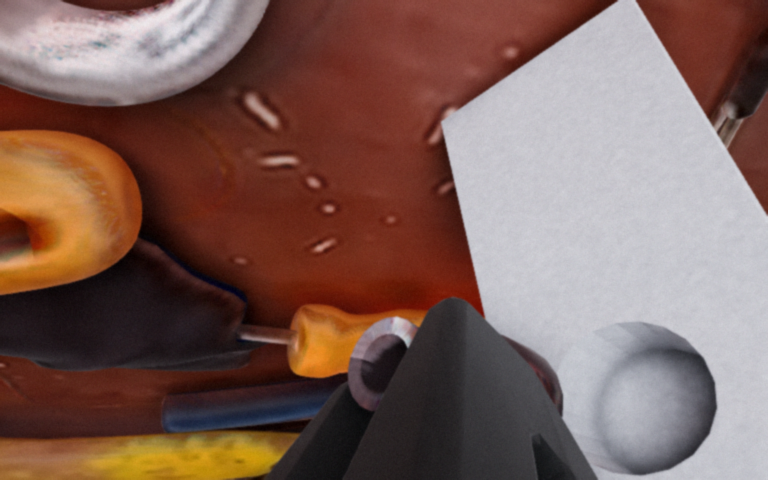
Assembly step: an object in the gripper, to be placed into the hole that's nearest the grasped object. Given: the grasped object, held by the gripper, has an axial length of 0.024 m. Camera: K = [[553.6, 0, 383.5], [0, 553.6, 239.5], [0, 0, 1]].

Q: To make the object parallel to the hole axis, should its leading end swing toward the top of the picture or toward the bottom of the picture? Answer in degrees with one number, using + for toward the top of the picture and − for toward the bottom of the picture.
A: +1.3
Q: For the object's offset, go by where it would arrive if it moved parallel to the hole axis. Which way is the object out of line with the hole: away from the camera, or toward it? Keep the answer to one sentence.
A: It is out of line away from the camera.
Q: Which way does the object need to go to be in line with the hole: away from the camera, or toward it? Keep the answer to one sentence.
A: It needs to go toward the camera.
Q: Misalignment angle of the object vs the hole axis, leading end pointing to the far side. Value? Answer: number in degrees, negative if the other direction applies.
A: +0.8
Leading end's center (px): (507, 406)
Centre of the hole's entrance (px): (626, 395)
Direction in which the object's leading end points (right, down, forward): [0.64, 0.38, 0.66]
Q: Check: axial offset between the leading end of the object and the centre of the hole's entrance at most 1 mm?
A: No
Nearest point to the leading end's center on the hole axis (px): (613, 388)
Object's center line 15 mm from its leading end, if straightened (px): (438, 384)
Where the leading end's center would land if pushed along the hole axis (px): (523, 411)
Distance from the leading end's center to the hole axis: 13.8 mm
